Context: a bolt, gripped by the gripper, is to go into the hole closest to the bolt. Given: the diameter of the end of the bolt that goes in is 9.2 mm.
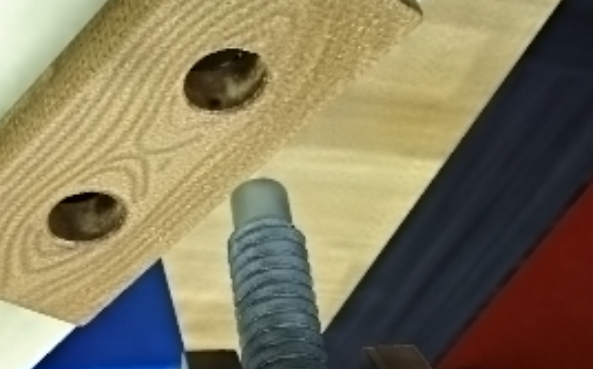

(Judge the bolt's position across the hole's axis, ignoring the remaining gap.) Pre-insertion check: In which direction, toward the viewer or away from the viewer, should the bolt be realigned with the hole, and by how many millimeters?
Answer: Away from the viewer, 1.9 mm
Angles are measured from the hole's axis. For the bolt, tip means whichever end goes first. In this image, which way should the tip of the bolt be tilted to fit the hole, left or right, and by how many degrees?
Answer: Left, 7 degrees
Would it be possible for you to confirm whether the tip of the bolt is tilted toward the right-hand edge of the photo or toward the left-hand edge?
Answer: It is tilted toward the right-hand edge.
